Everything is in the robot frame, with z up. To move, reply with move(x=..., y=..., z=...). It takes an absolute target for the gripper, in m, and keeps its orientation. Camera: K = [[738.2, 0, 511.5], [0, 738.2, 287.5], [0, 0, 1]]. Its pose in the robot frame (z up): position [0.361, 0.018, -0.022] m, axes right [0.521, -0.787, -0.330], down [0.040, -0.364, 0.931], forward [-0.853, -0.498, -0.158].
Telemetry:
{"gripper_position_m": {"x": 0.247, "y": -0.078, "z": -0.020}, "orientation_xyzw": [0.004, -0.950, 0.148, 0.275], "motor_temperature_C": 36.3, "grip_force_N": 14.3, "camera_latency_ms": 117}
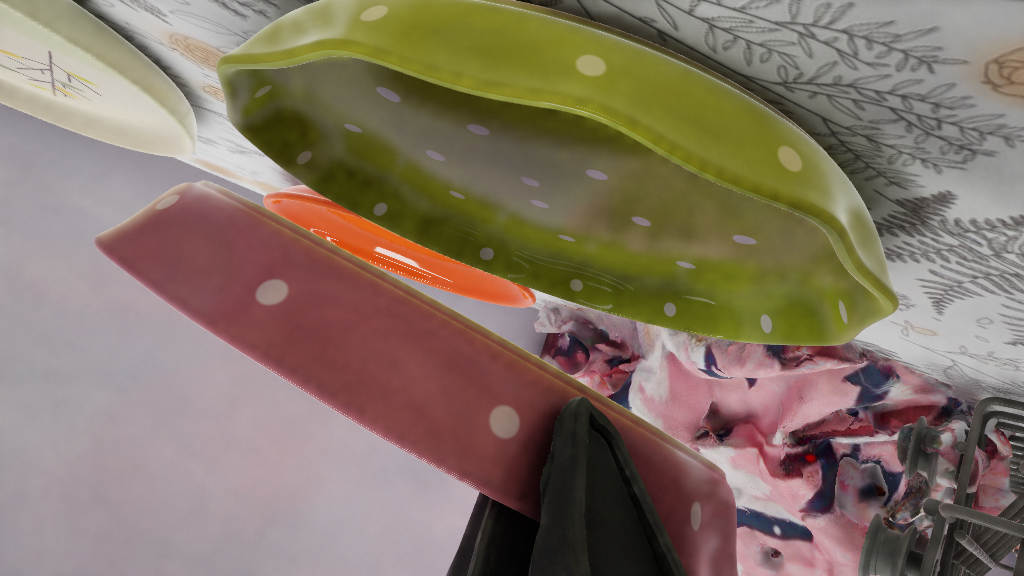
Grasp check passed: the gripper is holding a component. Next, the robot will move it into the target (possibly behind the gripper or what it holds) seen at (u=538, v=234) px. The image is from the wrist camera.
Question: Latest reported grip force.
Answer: 14.3 N
